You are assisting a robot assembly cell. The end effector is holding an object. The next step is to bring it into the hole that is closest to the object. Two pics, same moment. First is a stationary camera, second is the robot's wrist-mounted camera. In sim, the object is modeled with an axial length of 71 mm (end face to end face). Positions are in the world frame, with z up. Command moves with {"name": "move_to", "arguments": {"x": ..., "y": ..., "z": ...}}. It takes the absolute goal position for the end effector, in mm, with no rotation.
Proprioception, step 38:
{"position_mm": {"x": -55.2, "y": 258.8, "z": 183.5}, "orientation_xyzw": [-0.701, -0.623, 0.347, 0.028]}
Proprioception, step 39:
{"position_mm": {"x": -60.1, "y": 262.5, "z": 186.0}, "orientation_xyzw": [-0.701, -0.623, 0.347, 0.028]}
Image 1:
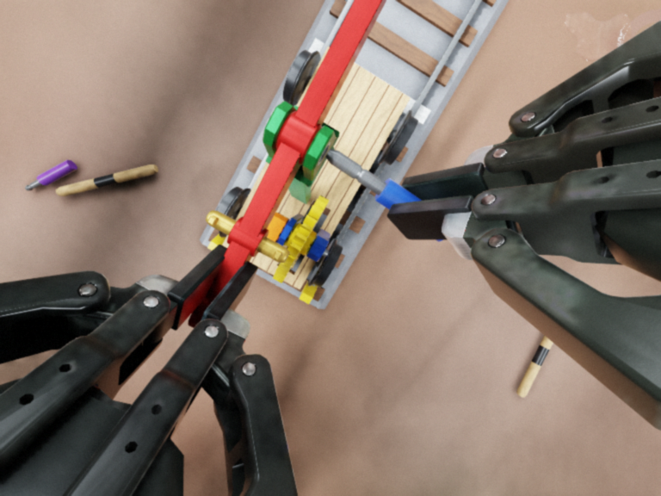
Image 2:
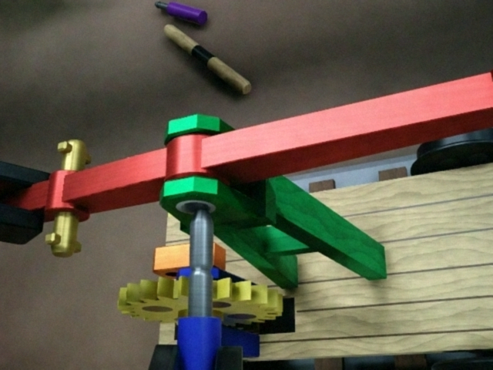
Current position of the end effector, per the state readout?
{"x": -60.1, "y": 262.5, "z": 186.0}
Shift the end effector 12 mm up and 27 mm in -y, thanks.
{"name": "move_to", "arguments": {"x": -60.1, "y": 235.5, "z": 198.0}}
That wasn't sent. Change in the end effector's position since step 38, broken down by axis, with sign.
{"x": -4.9, "y": 3.7, "z": 2.5}
